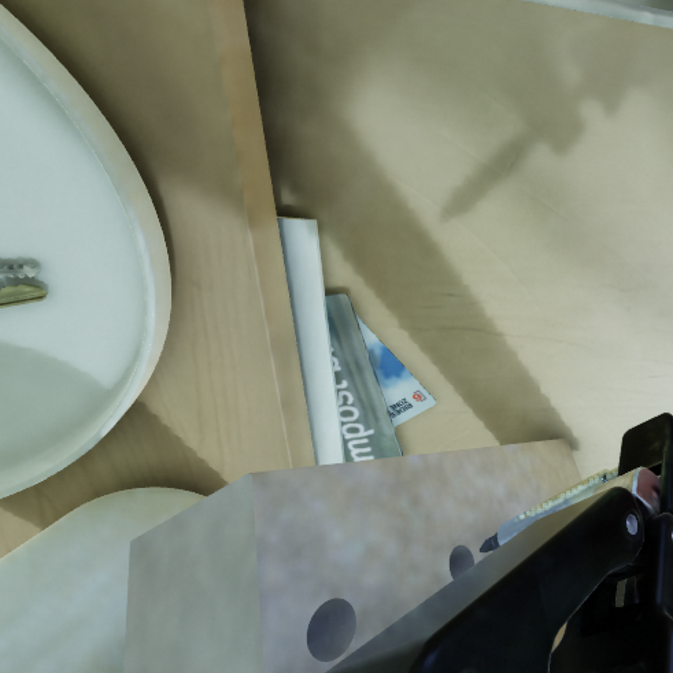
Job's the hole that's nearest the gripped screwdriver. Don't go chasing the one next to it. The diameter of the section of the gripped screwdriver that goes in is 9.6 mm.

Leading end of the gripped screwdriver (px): [480, 550]
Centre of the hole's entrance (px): [462, 564]
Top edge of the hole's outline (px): [457, 545]
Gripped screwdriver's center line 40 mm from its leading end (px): [564, 505]
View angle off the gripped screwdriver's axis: 46 deg
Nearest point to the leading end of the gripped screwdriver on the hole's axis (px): [481, 553]
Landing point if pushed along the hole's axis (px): [460, 561]
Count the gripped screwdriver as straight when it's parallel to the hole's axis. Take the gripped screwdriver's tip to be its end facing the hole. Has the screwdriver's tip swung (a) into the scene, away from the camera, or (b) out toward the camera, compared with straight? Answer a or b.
a
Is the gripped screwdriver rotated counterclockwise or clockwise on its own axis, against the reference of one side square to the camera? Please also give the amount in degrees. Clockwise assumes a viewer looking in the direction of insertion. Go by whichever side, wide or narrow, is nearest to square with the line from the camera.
Clockwise, 10 deg
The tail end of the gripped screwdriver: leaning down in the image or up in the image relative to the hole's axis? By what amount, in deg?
Down, 1 deg
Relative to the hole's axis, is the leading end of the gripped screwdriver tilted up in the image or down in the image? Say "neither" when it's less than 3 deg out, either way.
neither
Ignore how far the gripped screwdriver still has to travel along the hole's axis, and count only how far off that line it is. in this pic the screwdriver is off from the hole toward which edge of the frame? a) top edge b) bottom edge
a
